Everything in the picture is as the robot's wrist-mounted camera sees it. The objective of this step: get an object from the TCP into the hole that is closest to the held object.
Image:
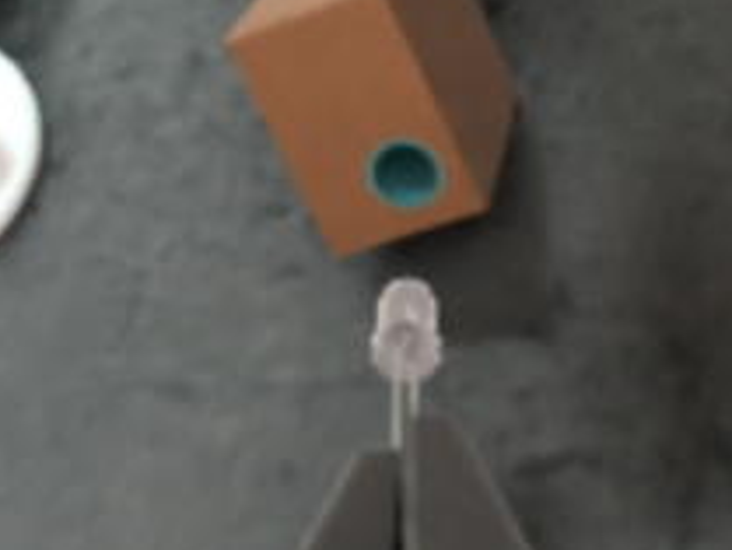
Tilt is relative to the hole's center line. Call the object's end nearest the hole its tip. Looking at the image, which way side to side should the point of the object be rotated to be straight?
Right
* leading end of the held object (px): [408, 292]
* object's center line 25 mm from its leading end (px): [400, 497]
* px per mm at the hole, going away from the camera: 9.1

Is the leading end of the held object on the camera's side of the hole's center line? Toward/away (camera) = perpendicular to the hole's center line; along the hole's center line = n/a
no

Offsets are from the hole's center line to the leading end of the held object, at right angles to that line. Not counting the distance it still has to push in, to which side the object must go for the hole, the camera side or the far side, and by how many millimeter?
To the camera side, 2 mm.

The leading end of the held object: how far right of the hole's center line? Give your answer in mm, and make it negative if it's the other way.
4

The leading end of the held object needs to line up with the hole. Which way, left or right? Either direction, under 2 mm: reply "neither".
left
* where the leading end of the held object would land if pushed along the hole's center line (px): [435, 208]
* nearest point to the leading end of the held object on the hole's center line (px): [374, 254]
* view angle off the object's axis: 34°
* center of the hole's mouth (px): [405, 174]
